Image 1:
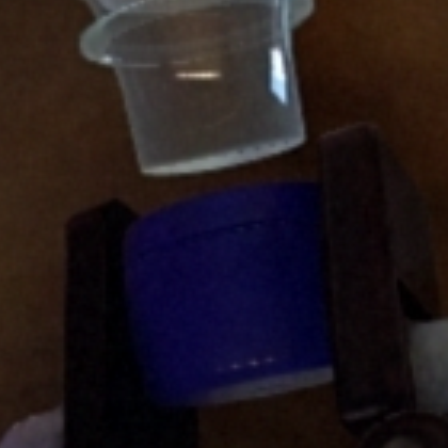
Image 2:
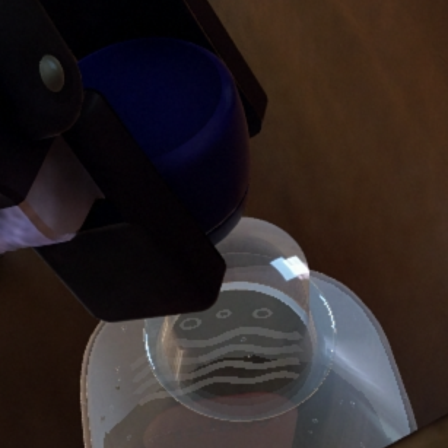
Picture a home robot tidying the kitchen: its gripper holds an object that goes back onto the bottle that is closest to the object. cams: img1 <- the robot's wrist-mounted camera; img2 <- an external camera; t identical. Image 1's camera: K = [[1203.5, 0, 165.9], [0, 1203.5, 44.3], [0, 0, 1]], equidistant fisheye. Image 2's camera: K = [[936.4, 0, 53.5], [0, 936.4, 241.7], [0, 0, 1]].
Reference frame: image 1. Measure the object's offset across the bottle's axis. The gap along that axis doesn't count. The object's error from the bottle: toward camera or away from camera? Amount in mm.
Toward camera, 14.0 mm.
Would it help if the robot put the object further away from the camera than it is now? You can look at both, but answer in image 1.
Yes
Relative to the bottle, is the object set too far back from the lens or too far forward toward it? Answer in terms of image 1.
Too far forward toward the lens, 14.0 mm.
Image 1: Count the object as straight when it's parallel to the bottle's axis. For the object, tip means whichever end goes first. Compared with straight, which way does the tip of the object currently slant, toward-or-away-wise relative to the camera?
Away from the camera
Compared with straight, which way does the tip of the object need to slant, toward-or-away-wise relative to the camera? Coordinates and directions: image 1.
Toward the camera
